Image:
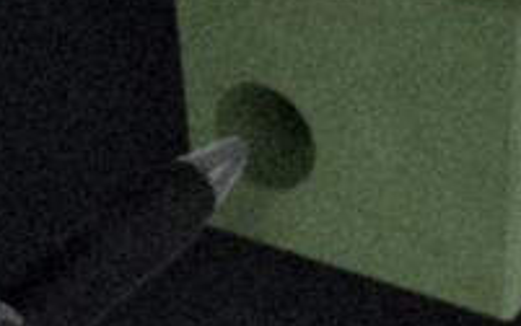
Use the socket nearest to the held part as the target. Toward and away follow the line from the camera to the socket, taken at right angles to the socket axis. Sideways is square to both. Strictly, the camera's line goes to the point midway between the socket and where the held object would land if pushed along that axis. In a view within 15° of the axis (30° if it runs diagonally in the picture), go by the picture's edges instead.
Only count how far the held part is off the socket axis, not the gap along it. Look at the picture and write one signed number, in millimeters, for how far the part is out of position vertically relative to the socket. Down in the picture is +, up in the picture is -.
-0.9 mm
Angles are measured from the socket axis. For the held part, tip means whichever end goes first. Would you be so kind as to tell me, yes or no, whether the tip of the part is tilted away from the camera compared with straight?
No
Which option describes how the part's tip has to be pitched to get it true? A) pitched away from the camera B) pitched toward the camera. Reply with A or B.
A
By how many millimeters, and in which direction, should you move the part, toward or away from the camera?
3.4 mm away from the camera
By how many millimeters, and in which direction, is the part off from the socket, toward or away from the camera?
3.4 mm toward the camera
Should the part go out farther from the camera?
Yes
